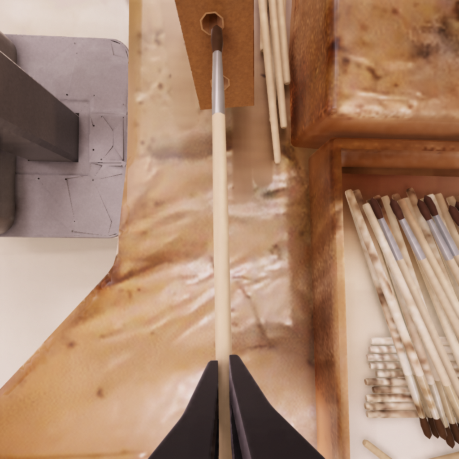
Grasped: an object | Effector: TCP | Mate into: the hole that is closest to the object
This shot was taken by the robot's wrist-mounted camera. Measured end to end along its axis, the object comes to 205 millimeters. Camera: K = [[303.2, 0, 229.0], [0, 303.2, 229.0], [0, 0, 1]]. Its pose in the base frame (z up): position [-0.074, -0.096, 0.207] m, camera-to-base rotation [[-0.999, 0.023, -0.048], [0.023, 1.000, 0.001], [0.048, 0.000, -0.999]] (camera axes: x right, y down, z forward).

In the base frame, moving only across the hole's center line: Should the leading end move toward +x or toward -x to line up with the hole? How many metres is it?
0.0023 m +x
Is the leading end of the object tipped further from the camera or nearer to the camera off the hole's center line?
Nearer
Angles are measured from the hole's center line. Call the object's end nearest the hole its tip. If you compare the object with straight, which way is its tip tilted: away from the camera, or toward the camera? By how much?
Toward the camera, 4.9 degrees
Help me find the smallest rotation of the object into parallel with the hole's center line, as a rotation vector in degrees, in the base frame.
[5, 0, 0]
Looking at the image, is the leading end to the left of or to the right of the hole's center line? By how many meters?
0.0023 m right
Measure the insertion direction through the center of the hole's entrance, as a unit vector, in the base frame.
[-0.01, -0.94, -0.35]
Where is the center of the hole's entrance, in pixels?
(212,23)
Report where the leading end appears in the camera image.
(216,24)
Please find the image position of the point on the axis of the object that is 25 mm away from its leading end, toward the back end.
(217,65)
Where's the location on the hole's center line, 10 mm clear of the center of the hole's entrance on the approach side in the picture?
(212,38)
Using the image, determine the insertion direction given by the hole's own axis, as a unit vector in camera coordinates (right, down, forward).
[-0.03, -0.94, 0.35]
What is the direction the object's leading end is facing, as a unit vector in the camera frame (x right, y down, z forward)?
[-0.03, -0.96, 0.27]
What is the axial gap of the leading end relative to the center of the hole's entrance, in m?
0.0014
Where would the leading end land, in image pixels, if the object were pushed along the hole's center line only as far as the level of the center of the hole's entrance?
(216,22)
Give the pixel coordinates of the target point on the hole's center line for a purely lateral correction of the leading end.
(212,25)
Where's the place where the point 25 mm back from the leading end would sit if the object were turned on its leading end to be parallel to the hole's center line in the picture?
(217,61)
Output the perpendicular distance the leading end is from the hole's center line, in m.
0.0024
